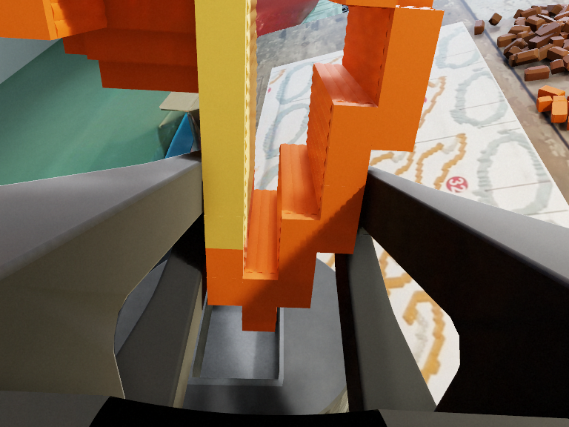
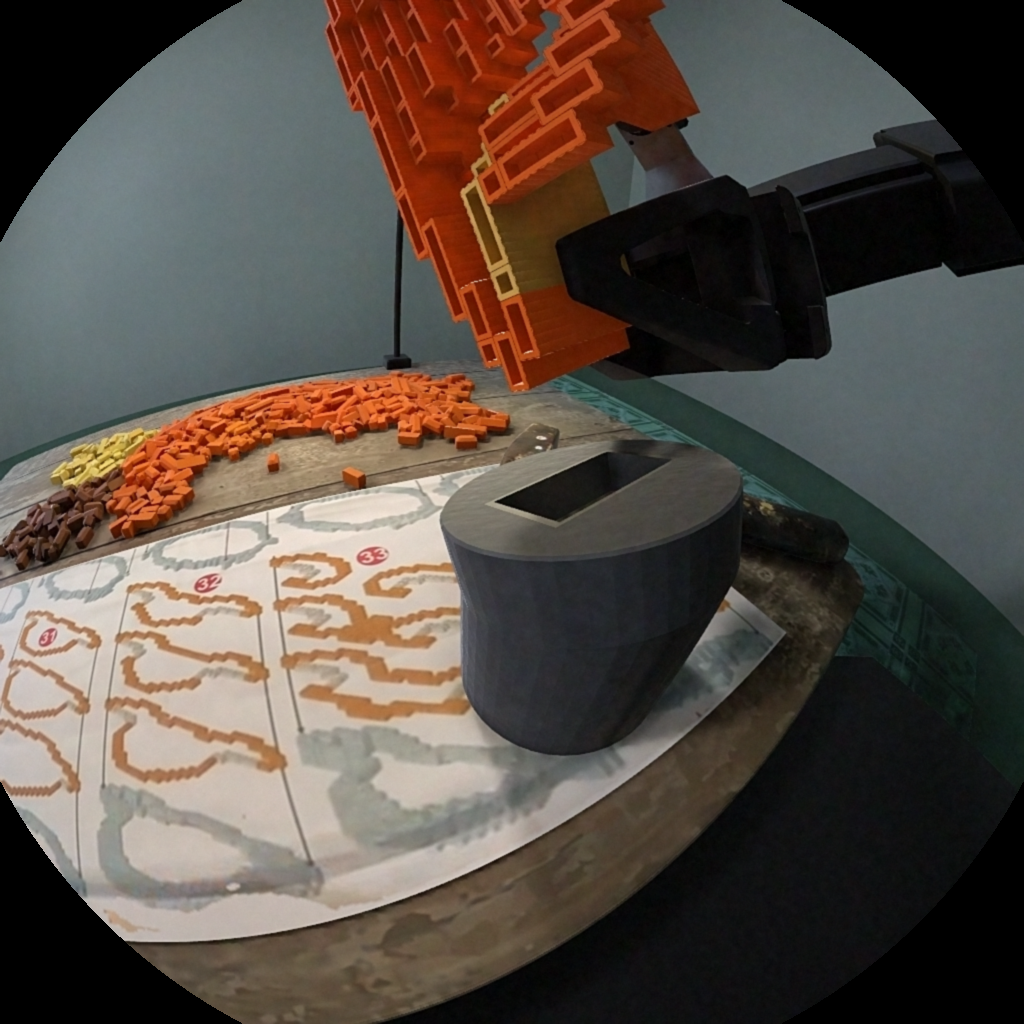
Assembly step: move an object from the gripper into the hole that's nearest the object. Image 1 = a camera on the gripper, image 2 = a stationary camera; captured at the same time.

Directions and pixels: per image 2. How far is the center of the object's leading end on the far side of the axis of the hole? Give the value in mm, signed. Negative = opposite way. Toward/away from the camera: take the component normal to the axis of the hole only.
10.5
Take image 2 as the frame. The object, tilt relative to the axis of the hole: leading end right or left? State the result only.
Right
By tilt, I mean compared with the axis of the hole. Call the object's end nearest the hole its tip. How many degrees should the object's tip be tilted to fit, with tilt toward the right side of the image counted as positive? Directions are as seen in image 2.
-6°
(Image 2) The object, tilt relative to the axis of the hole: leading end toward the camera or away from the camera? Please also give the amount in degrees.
Away, 5°
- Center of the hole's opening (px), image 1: (241, 315)
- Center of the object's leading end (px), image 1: (261, 274)
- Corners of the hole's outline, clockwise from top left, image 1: (213, 266), (280, 268), (279, 379), (191, 377)
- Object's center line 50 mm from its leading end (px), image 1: (270, 66)
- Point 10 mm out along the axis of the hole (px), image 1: (241, 293)
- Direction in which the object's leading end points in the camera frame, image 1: [-0.06, 0.87, 0.49]
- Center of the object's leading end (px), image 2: (576, 367)
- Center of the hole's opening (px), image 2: (588, 479)
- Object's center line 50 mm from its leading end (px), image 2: (516, 188)
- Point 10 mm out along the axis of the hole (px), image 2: (582, 440)
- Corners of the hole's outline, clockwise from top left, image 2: (493, 501), (606, 451), (672, 459), (559, 522)
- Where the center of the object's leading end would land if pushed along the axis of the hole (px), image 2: (593, 465)
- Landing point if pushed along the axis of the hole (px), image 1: (260, 340)
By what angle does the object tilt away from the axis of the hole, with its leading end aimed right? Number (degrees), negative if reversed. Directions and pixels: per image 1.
-1
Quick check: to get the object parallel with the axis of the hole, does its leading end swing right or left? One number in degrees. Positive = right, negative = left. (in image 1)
1
